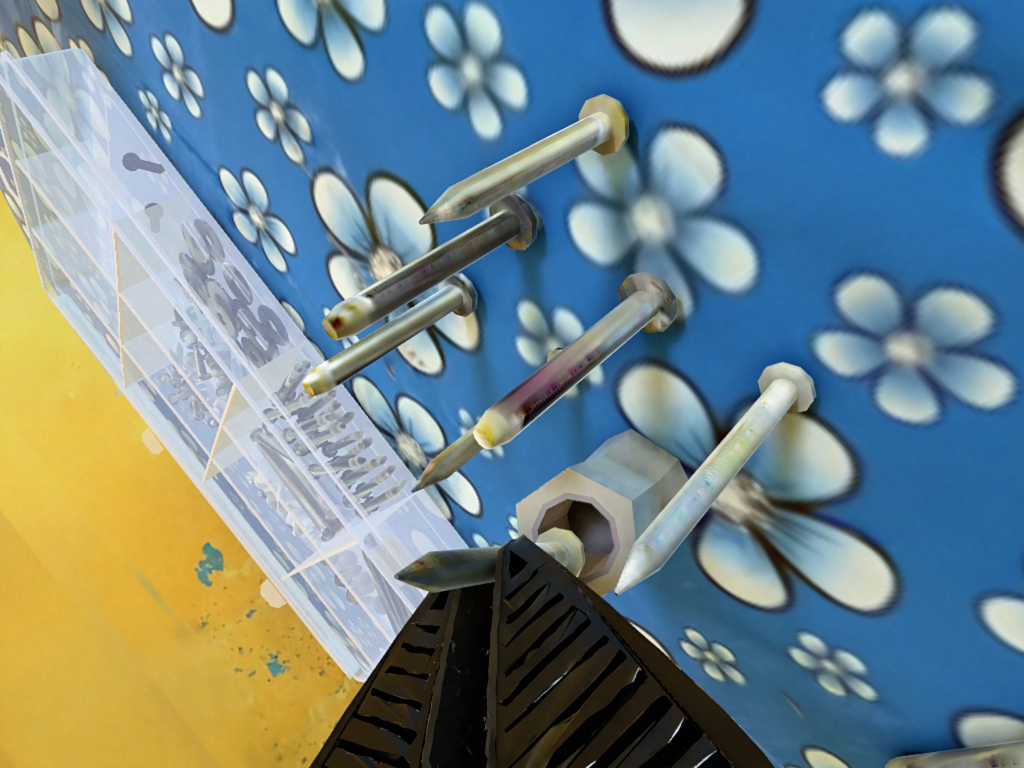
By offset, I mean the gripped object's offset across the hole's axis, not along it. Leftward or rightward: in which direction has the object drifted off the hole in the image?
Leftward
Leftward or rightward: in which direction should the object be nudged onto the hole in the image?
Rightward
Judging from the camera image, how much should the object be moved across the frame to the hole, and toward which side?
1.7 mm toward the right
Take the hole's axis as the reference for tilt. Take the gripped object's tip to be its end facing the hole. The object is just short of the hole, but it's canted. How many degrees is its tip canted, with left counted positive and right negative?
-5°
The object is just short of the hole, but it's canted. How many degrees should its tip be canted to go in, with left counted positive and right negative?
+5°
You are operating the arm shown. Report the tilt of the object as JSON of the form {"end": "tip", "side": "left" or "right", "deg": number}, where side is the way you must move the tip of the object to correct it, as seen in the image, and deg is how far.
{"end": "tip", "side": "left", "deg": 5}
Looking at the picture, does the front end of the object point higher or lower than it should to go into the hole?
lower
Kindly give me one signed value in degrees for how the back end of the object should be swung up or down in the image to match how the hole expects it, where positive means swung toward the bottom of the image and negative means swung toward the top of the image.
+9°
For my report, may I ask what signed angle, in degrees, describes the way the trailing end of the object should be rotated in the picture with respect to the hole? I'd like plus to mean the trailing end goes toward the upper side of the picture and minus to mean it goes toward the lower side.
-9°
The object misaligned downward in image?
Yes
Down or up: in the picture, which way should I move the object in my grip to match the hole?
up
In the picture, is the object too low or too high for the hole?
It's too low in the picture.
